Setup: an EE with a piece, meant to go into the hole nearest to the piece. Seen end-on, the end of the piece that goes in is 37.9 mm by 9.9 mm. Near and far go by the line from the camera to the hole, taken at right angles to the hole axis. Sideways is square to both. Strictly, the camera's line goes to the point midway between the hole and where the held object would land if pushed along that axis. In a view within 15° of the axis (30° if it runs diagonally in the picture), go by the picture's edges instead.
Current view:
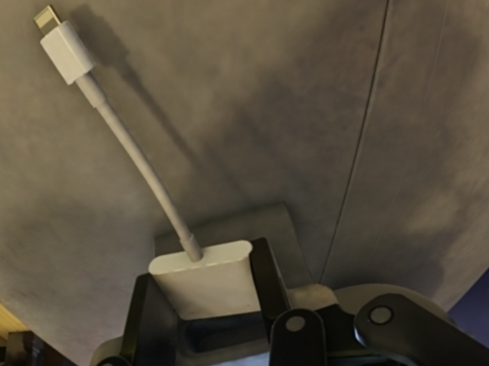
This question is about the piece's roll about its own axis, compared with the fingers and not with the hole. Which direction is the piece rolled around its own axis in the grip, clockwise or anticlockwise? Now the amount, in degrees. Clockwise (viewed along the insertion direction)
Clockwise, 11 degrees

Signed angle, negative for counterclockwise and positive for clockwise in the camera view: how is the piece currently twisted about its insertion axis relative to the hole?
11°

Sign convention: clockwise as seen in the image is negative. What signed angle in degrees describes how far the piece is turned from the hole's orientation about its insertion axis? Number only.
-11

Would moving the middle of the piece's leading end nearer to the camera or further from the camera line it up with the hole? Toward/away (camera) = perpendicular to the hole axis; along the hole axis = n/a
Nearer

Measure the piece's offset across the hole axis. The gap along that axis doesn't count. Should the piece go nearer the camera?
Yes

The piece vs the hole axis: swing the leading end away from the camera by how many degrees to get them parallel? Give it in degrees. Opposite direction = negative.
14
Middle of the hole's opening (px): [236, 327]
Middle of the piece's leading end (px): [225, 307]
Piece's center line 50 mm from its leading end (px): [166, 205]
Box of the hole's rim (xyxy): [184, 301, 290, 353]
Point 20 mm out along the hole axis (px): [223, 307]
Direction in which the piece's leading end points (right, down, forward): [0.28, 0.78, 0.57]
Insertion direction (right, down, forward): [0.16, 0.65, 0.75]
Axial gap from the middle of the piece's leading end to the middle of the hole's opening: 4.9 mm
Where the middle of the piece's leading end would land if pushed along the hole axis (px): [228, 312]
